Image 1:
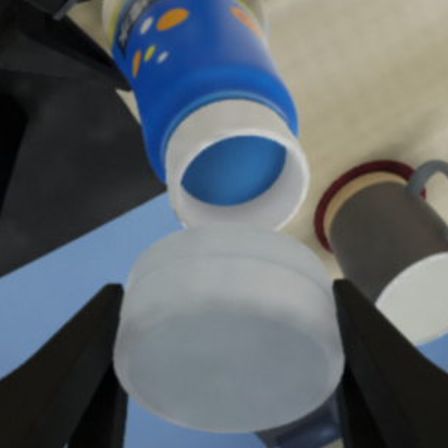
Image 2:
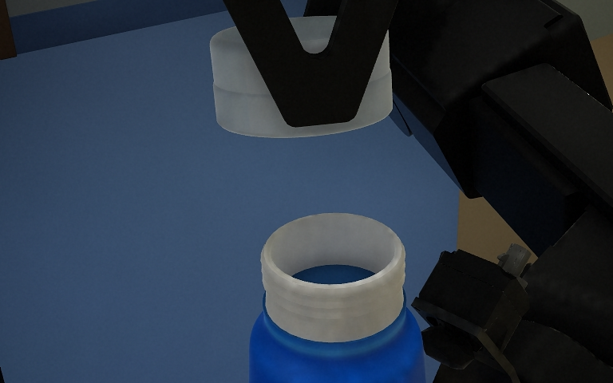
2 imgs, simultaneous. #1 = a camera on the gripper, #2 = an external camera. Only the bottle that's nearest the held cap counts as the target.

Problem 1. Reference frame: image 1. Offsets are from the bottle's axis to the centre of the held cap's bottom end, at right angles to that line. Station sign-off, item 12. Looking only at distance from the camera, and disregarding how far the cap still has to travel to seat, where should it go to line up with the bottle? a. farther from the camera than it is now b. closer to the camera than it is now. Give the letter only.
b
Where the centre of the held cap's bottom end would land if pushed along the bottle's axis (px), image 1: (206, 209)
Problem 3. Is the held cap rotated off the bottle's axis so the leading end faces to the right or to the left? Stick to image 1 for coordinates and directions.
Right
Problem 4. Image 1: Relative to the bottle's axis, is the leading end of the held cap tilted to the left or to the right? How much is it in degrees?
10 degrees right
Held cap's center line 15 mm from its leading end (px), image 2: (300, 50)
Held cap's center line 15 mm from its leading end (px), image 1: (228, 357)
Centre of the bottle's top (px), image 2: (332, 248)
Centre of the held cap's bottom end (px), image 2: (304, 114)
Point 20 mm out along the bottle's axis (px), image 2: (330, 175)
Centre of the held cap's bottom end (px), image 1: (229, 300)
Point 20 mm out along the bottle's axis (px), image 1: (259, 240)
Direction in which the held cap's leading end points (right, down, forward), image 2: [0.07, 0.94, 0.32]
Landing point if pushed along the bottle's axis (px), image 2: (310, 231)
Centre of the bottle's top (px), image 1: (241, 190)
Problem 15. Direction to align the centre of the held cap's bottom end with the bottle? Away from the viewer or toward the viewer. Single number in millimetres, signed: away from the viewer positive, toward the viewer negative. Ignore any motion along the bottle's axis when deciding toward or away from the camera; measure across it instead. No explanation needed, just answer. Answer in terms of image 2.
-8.3
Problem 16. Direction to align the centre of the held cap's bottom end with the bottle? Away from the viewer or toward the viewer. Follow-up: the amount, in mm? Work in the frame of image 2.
8.3 mm toward
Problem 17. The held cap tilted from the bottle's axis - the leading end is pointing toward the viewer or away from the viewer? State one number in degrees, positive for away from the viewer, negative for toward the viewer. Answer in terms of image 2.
-10
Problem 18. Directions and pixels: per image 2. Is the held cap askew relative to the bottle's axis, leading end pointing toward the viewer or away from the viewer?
Toward
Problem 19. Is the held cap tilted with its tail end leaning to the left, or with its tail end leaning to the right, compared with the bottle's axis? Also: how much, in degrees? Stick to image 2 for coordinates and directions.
2 degrees left
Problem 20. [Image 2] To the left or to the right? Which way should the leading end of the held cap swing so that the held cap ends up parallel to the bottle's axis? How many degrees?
2 degrees left
